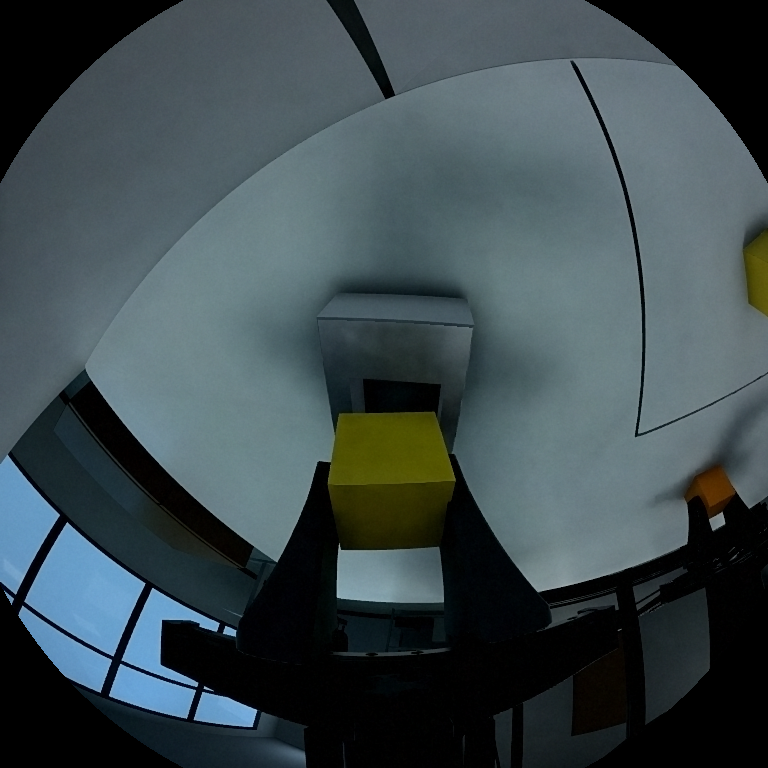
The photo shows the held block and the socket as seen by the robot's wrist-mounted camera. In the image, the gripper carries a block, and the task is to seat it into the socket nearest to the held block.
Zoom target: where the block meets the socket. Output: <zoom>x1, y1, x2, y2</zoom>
<zoom>260, 330, 510, 580</zoom>
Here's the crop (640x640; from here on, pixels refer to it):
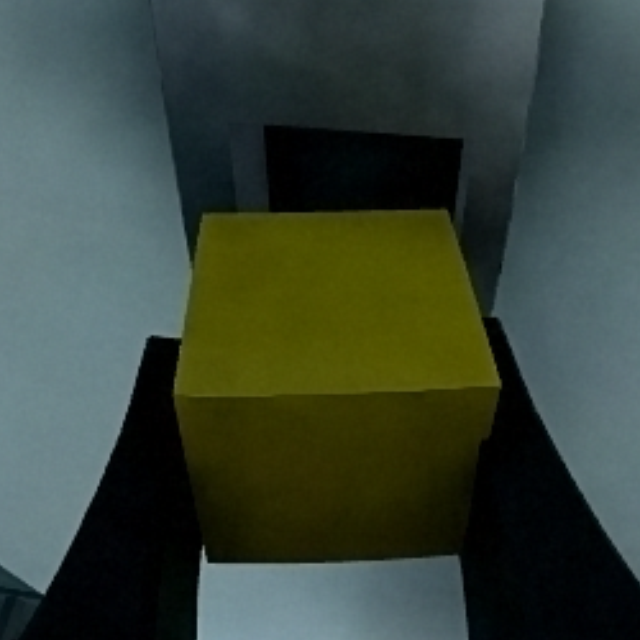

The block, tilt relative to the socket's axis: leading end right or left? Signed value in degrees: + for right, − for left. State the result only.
-9.5

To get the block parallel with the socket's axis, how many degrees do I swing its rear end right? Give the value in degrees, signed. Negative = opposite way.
-9.5

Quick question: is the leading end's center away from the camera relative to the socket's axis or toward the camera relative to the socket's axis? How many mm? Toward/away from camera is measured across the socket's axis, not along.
8.3 mm away

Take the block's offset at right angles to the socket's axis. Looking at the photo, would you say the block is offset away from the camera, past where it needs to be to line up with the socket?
Yes

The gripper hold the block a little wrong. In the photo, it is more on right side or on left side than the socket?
Left side

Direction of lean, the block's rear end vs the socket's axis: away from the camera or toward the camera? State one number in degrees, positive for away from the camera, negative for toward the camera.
-9.4

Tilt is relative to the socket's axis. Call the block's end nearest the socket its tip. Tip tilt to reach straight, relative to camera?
9.4° toward the camera.

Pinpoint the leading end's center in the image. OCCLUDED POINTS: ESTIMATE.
[325, 306]

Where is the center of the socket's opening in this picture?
[347, 223]

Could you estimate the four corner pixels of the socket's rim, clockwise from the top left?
[227, 121], [473, 140], [449, 309], [246, 289]

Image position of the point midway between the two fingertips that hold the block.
[329, 342]

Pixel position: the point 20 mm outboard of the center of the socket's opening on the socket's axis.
[332, 306]

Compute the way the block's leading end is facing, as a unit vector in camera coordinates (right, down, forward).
[-0.03, -0.47, 0.88]

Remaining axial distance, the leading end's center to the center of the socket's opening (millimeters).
13.1 mm

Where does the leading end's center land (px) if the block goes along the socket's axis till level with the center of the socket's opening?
[335, 254]

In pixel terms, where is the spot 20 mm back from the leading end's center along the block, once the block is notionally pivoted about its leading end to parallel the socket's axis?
[306, 398]
